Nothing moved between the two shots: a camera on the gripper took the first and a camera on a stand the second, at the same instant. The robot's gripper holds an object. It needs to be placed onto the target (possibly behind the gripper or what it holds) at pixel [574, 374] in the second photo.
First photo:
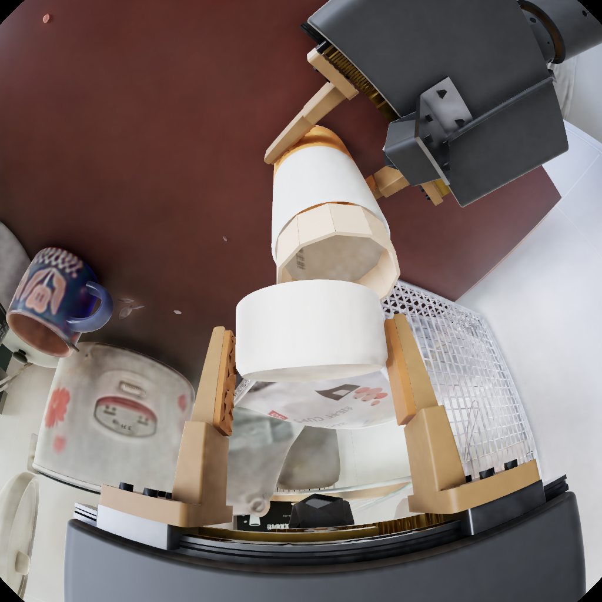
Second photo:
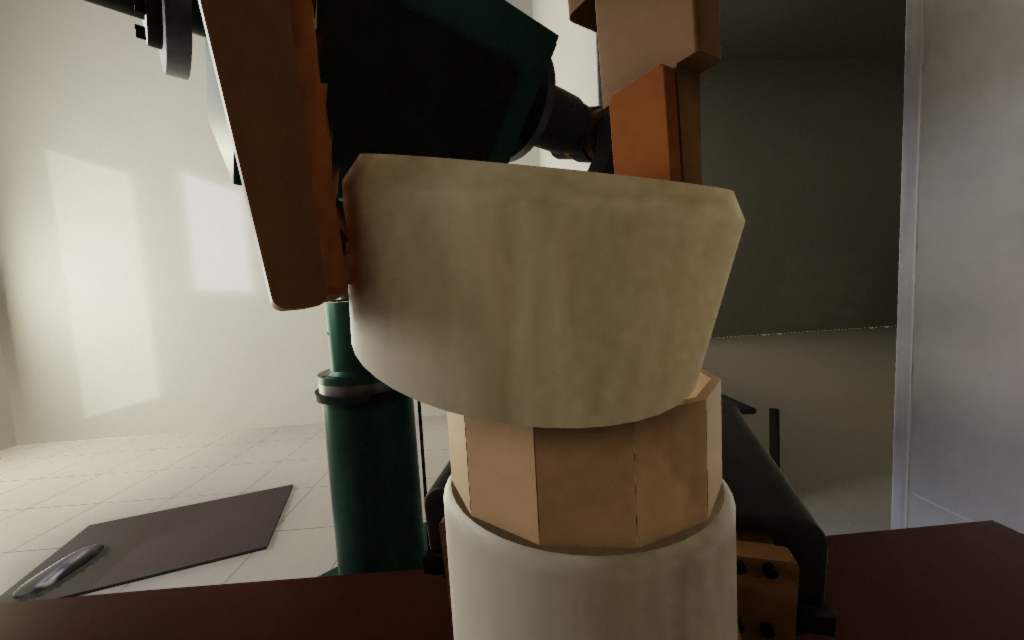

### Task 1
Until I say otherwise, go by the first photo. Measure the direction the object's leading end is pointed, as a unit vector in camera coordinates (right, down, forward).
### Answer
[-0.06, -0.93, 0.36]

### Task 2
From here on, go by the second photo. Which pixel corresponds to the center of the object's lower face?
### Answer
(525, 329)

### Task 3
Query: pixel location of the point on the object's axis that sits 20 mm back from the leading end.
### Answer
(540, 199)

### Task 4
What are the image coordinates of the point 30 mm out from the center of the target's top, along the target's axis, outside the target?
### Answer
(567, 210)

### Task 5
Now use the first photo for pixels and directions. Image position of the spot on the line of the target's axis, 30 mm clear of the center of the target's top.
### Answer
(353, 352)

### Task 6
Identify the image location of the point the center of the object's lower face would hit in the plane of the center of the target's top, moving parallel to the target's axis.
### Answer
(306, 289)

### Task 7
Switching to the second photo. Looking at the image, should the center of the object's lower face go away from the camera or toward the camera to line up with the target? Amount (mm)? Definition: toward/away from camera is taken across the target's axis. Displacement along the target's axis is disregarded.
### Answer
away, 10.1 mm

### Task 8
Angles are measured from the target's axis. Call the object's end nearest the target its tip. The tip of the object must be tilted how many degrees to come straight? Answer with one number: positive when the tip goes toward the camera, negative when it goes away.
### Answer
+15°

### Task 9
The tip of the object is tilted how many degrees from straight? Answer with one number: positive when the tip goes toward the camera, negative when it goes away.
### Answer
-15°

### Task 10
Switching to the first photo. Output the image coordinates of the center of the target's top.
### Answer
(339, 282)

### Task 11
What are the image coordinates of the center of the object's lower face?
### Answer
(308, 310)

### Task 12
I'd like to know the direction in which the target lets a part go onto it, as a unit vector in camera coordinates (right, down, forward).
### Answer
[-0.06, -0.77, 0.63]

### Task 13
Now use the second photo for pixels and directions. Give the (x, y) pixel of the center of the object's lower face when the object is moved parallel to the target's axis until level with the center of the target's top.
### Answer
(528, 390)

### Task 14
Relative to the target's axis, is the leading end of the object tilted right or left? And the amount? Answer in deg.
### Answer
left, 10°
